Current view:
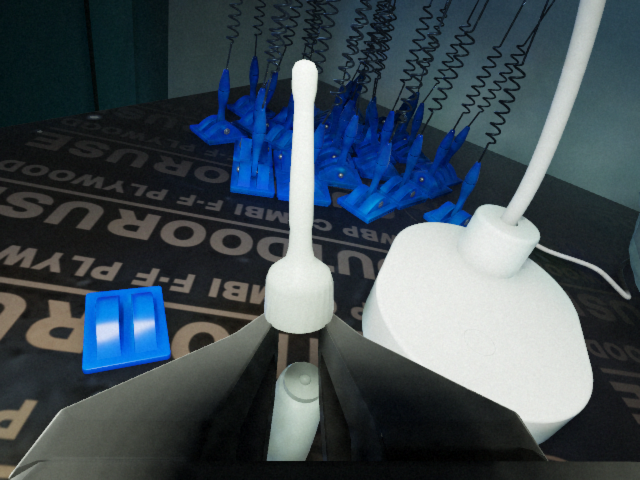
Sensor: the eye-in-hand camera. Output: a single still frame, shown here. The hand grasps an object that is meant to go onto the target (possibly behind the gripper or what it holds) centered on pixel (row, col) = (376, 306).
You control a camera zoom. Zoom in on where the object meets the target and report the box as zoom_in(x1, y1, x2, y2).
zoom_in(190, 200, 420, 430)
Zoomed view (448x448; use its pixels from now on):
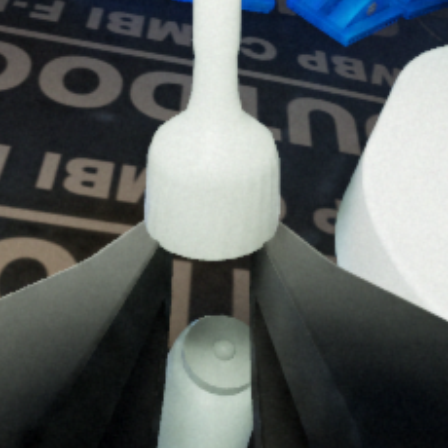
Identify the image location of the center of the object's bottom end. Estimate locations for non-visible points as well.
[211, 219]
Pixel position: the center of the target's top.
[226, 344]
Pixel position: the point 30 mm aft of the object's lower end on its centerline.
[217, 9]
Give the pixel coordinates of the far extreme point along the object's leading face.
[228, 184]
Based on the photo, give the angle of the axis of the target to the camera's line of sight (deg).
35.5 degrees
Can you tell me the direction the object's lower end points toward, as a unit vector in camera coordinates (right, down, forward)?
[-0.04, 0.91, 0.41]
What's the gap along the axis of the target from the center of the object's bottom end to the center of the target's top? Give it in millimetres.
32 mm
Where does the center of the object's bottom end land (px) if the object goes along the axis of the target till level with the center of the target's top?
[171, 352]
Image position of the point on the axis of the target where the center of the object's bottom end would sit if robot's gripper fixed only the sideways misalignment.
[274, 214]
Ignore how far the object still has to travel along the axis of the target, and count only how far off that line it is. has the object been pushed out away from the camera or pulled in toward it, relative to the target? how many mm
pulled in toward the camera, 5 mm
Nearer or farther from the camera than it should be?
nearer
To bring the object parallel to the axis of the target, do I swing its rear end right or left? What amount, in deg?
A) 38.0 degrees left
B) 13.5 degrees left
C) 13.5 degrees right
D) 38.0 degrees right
C
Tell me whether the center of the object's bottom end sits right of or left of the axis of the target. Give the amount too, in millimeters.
left, 8 mm
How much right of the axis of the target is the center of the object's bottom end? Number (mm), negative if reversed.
-8
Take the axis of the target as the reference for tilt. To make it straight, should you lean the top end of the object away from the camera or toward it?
toward
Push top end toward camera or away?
toward
